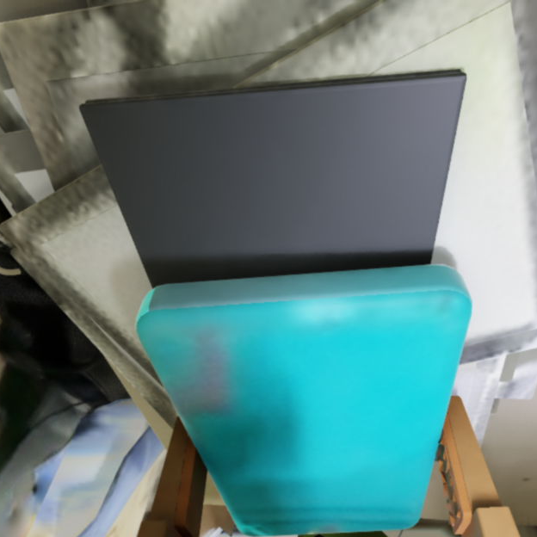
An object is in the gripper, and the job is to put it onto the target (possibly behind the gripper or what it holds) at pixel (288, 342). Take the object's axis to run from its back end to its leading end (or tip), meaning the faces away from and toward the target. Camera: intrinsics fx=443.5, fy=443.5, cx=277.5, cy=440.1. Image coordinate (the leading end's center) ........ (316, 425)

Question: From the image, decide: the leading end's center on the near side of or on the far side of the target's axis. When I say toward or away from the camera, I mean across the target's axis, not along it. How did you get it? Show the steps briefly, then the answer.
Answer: Leading end at (316, 425), target at (288, 342)
Gap along the axis ≈ 9.9 mm
Pushed straight on, it lands at (318, 400)
Its miss has a component of 52.3 px to the far side
Scale that way ≈ 2.3 px/mm
Offset = 52.3 / 2.3 = 22.7 mm
Final answer: far side
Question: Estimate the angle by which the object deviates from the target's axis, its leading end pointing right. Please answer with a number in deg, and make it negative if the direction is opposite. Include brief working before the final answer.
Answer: Leading end at (316, 425)
10 mm back along its center line: (316, 452)
If it were straight, that would be at (312, 453)
The difference has a component of 3.8 px right
At about 3.45 px/mm, that's 3.8 / 3.45 = 1.1 mm
Its back end leans asin(1.1 / 10) = 6° that way, so its leading end points left
Final answer: -6
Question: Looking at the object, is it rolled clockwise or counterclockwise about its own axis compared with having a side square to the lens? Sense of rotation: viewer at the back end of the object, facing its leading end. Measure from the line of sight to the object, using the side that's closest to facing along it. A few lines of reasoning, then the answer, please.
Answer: Across its leading end, its midline runs from (206, 433) to (433, 416)
Square to the camera, that would run from (204, 428) to (432, 421)
So it's rolled about 4° counterclockwise
Final answer: counterclockwise
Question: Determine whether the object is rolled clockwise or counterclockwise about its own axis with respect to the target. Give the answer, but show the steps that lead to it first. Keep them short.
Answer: Across its leading end, its midline runs from (206, 433) to (433, 416)
Matched to the target, that would run from (205, 430) to (432, 419)
So it's rolled about 3° counterclockwise
Final answer: counterclockwise
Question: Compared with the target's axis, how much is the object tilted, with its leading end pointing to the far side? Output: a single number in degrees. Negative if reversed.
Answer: 3
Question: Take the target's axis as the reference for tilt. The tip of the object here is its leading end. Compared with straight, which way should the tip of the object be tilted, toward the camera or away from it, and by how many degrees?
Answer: Toward the camera, 3°
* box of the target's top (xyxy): [73, 71, 471, 459]
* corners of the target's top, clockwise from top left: (73, 104), (471, 71), (394, 459), (216, 449)
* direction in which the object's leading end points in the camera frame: [0.03, -0.81, 0.59]
